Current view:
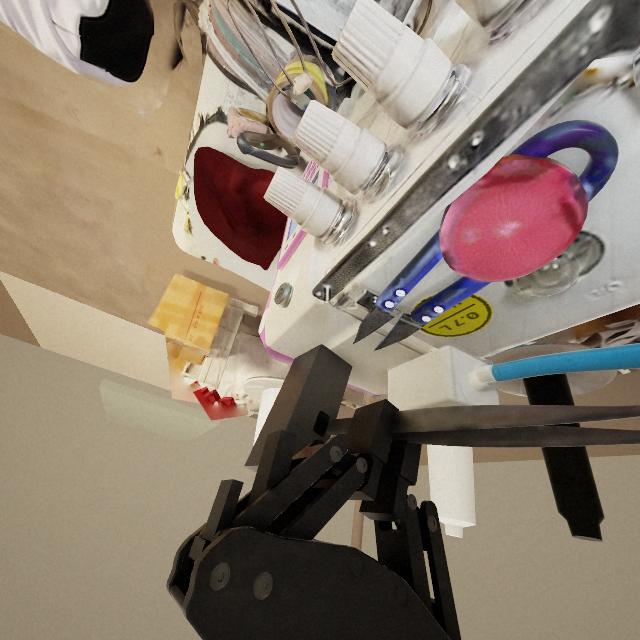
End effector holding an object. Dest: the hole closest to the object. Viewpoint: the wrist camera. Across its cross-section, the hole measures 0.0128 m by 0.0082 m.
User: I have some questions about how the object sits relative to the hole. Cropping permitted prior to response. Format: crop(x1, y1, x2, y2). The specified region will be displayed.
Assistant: crop(270, 370, 370, 470)
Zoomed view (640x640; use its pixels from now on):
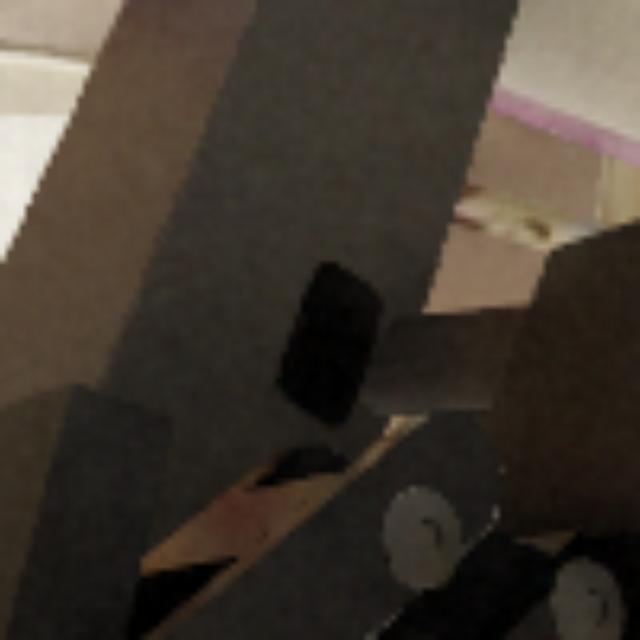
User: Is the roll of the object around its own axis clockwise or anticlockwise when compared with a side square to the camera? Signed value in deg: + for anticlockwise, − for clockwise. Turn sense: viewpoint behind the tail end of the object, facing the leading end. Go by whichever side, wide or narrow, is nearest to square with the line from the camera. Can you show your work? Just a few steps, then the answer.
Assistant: Across its leading end, its midline runs from (366, 411) to (405, 320)
Square to the camera, that would run from (387, 417) to (385, 313)
So it's rolled about 29° clockwise
Answer: -29
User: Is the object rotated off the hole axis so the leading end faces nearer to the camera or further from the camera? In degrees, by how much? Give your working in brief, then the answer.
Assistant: Leading end at (386, 365)
10 mm back along its center line: (447, 364)
If it were straight, that would be at (462, 351)
The difference has a component of 15.9 px nearer to the camera
At about 9.96 px/mm, that's 15.9 / 9.96 = 1.6 mm
Its tail end leans asin(1.6 / 10) = 9° that way, so its leading end points further from the camera
Answer: Further, 9 deg
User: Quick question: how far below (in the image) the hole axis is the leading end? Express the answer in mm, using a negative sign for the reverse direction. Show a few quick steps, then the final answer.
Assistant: Leading end at (386, 365), hole at (331, 342)
Gap along the axis ≈ 9.0 mm
Pushed straight in, it lands at (323, 377)
Its miss has a component of 32.6 px toward the bottom of the picture
Scale that way ≈ 12.34 px/mm
Offset = 32.6 / 12.34 = 2.6 mm
Answer: 2.6
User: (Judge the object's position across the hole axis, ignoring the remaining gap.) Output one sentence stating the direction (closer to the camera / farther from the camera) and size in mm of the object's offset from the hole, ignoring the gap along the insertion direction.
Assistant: The object is 1.5 mm closer to the camera.
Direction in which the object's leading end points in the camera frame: [-0.45, 0.31, 0.84]
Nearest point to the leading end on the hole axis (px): (393, 329)
